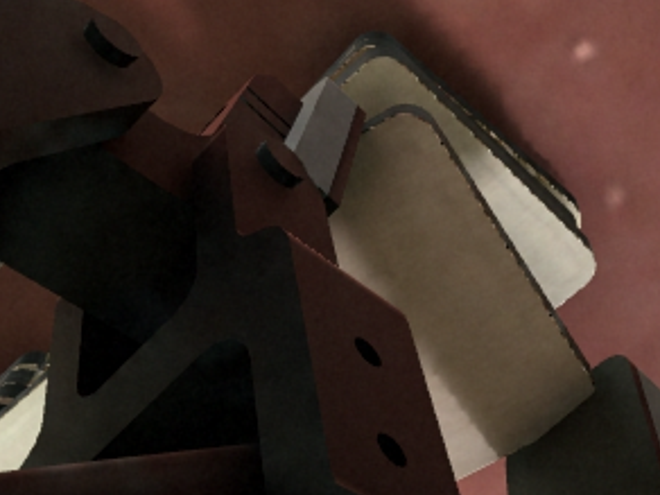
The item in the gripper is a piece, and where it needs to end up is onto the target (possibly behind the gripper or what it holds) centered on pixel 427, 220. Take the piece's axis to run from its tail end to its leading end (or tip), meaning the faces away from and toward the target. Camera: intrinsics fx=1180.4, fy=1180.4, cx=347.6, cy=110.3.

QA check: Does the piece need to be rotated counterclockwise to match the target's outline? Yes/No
Yes
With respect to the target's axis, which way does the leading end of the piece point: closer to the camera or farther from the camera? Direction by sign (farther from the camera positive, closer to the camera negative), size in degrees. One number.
3
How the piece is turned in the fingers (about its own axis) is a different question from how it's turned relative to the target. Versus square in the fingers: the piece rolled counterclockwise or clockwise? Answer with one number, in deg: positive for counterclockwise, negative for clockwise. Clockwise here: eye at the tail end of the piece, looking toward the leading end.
-14
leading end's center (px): (419, 294)
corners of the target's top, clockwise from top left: (246, 172), (384, 43), (609, 267), (467, 381)
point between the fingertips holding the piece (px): (438, 296)
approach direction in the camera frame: [0.09, -0.32, 0.94]
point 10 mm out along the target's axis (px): (425, 248)
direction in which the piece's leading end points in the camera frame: [0.09, -0.27, 0.96]
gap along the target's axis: 22.3 mm
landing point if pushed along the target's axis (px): (424, 224)
